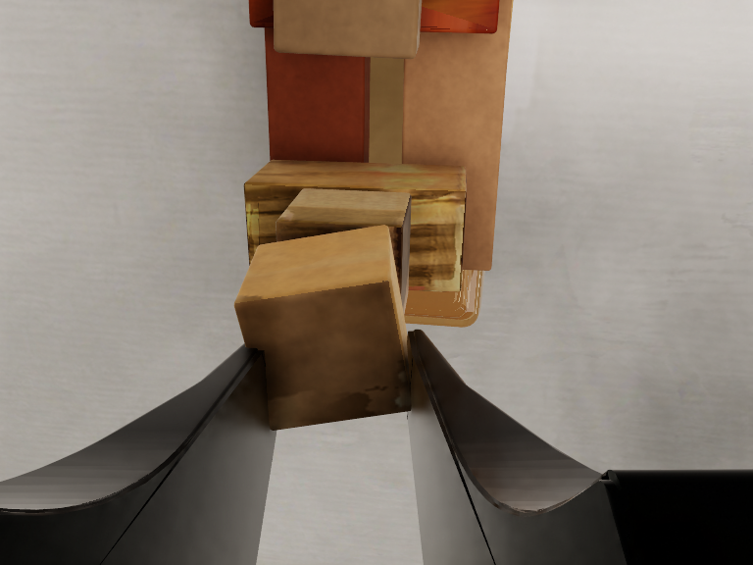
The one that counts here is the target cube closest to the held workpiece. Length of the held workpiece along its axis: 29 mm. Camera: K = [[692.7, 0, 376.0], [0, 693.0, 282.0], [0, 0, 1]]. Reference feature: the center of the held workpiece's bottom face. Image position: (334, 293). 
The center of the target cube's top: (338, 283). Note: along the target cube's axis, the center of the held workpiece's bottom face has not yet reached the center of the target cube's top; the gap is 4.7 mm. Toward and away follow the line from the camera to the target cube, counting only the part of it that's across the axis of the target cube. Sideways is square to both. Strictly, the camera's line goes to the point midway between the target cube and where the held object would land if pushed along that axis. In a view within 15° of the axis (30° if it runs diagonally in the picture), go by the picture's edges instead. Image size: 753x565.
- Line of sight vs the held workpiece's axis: 26°
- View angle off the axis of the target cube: 24°
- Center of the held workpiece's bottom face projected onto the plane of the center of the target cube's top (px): (338, 285)

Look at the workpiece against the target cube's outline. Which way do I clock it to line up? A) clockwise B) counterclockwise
A

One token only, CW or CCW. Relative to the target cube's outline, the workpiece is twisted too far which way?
CCW

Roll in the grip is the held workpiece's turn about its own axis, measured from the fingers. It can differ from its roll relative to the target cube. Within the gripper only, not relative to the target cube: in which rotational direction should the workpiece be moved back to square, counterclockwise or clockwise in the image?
Clockwise

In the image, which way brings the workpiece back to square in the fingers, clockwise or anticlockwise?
clockwise

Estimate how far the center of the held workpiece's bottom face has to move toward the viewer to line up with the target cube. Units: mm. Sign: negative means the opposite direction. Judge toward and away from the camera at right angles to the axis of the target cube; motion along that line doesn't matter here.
0.4

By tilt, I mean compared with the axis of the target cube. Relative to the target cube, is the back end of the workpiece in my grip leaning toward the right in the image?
Yes

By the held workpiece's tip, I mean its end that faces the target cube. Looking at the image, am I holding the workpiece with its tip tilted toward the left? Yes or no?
Yes
